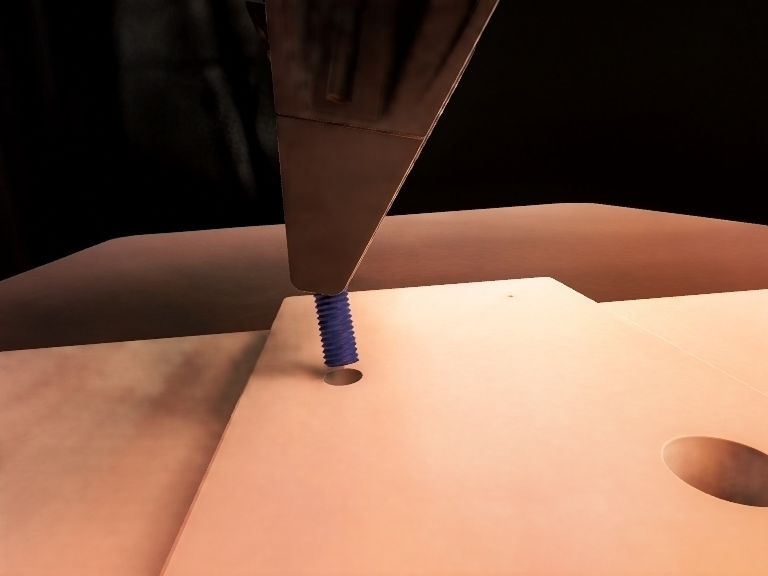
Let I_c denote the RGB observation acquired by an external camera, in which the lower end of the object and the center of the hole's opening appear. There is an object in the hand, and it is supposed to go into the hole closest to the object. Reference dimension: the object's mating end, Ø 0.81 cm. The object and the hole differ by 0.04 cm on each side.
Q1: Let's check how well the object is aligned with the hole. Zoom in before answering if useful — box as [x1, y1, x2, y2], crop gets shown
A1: [280, 270, 430, 420]
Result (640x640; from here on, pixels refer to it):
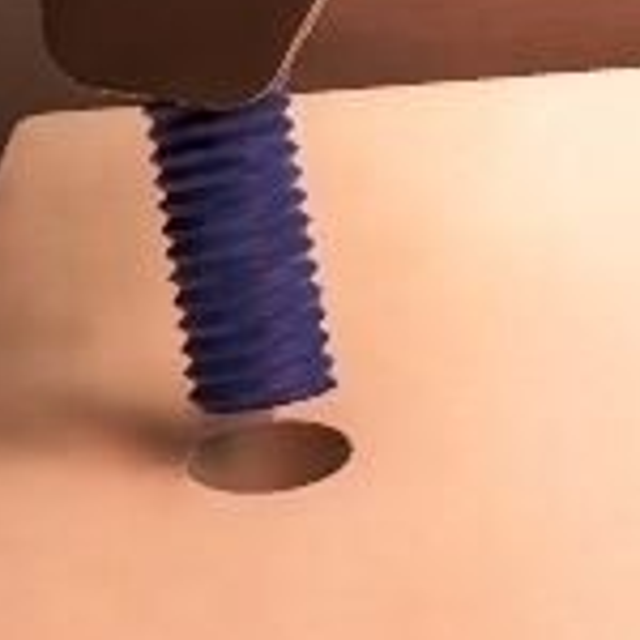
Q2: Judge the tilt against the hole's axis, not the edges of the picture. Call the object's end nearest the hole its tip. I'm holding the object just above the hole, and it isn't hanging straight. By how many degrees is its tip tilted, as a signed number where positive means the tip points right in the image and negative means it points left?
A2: 4°
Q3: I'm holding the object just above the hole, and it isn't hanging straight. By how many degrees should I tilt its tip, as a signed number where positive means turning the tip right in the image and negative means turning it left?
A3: -4°
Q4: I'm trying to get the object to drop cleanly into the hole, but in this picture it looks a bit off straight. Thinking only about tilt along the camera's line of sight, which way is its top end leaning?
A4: Away from the camera
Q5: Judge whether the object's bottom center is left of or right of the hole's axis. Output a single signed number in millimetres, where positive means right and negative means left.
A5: 0
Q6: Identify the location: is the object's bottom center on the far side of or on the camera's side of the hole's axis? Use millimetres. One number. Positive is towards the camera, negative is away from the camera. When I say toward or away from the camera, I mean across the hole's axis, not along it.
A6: 0
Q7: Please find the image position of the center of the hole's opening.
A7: [268, 453]
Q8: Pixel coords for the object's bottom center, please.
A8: [264, 396]
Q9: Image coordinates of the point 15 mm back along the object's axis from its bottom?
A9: [219, 123]
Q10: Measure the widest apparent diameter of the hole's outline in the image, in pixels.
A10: 166 px
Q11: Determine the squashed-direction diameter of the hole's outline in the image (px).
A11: 70 px
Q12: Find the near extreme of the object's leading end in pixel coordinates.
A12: [264, 410]
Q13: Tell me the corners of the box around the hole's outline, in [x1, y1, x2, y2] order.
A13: [185, 418, 350, 490]
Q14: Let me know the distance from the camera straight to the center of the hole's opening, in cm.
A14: 11.2 cm
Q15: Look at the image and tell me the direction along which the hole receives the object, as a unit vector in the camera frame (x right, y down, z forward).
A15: [0.06, 0.96, 0.26]
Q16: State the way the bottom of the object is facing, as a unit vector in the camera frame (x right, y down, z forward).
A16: [0.16, 0.99, 0.04]
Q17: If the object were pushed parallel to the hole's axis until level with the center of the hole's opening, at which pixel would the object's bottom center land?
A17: [269, 454]
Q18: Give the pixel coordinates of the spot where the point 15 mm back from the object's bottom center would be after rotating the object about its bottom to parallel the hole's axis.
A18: [241, 131]
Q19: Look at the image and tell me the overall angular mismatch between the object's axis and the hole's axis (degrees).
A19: 14°
